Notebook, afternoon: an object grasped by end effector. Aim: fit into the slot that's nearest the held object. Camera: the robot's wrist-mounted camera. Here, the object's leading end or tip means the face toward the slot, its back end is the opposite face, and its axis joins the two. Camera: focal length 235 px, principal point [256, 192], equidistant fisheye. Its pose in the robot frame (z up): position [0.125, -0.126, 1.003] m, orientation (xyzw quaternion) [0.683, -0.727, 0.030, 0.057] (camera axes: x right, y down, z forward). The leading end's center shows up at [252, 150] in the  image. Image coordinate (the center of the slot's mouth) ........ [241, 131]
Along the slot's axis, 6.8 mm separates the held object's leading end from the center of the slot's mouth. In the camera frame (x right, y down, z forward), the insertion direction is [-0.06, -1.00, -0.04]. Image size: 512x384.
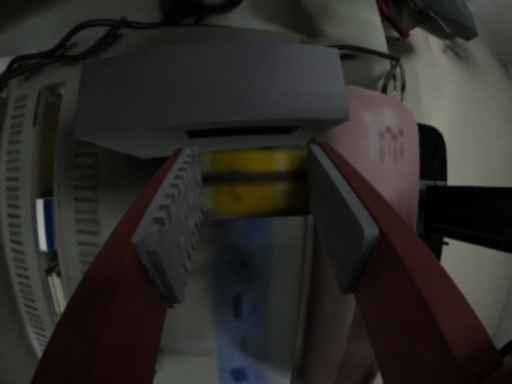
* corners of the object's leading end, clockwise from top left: [198, 152], [306, 143], [301, 150], [206, 157]
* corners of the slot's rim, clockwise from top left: [181, 130], [302, 125], [291, 134], [188, 138]
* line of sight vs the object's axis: 78°
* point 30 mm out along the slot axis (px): [247, 219]
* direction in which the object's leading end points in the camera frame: [-0.07, -1.00, 0.03]
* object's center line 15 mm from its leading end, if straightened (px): [255, 194]
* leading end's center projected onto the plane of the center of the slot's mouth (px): [251, 130]

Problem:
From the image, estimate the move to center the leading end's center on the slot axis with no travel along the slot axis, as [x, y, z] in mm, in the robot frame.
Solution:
[0.0, 3.3, -0.4]

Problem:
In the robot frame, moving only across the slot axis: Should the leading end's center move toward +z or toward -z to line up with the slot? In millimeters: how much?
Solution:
0.4 mm -z

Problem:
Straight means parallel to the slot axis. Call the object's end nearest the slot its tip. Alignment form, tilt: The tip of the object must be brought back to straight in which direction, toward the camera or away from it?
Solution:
The tip must be brought back 4° toward the camera.

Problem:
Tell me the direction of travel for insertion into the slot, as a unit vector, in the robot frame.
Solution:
[1.00, 0.00, 0.00]

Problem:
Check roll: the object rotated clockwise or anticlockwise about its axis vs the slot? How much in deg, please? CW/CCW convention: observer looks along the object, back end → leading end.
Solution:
9° anticlockwise

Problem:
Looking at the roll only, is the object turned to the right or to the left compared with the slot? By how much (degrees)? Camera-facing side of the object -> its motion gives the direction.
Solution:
9° left

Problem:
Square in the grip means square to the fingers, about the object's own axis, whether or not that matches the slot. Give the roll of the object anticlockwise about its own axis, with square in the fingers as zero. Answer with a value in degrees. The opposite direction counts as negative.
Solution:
3

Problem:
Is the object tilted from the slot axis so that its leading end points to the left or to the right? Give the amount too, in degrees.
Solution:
0°
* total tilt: 4°
